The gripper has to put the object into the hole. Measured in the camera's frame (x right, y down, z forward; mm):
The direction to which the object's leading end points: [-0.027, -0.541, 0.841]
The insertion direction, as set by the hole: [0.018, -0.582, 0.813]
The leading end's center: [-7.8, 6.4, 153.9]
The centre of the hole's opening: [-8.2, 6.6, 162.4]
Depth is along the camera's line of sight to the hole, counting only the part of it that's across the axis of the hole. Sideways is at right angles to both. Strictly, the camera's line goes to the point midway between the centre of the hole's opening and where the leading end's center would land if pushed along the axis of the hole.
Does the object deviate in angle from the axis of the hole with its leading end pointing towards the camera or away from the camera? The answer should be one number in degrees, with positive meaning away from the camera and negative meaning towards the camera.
3
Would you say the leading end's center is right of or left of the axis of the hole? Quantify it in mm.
0.0 mm
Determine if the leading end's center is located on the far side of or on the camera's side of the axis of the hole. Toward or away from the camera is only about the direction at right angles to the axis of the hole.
Camera's side
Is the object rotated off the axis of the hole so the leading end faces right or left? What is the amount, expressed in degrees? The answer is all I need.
Left, 2 degrees
